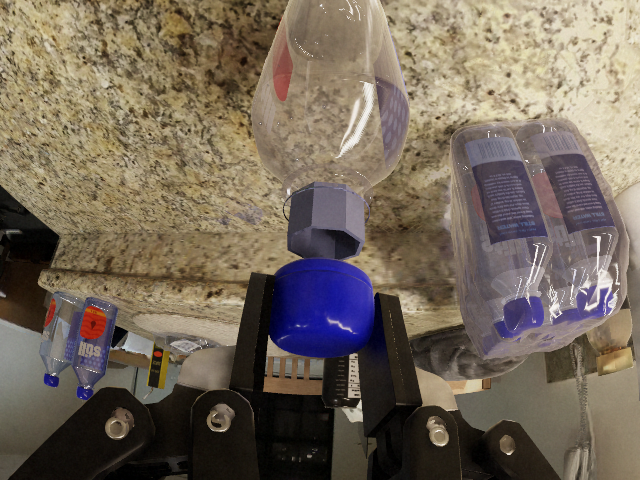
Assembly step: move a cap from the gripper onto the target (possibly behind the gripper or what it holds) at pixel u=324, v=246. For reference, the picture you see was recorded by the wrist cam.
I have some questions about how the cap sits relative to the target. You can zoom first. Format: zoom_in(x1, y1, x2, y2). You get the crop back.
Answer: zoom_in(210, 170, 410, 370)
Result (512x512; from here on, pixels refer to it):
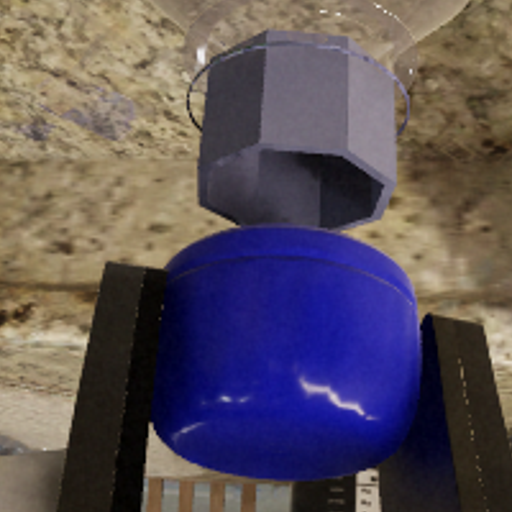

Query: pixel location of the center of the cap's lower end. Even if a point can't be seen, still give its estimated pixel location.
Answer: x=286, y=290

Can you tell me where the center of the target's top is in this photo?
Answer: x=293, y=195

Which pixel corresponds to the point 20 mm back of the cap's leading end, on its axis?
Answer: x=277, y=447

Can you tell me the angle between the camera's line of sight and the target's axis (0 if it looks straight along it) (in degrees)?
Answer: 63 deg

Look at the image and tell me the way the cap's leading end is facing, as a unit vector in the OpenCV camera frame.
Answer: [0.05, -0.80, 0.60]

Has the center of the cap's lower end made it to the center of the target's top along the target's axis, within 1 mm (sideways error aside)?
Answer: No

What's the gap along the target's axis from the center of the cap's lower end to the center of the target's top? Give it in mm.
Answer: 13 mm

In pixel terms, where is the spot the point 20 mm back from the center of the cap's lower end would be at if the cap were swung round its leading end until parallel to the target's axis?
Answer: x=277, y=453

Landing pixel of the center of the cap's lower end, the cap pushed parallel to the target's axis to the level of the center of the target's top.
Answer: x=291, y=194

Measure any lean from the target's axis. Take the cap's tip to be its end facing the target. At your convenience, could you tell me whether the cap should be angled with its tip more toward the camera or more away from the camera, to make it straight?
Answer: Toward

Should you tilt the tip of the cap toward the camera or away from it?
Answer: toward
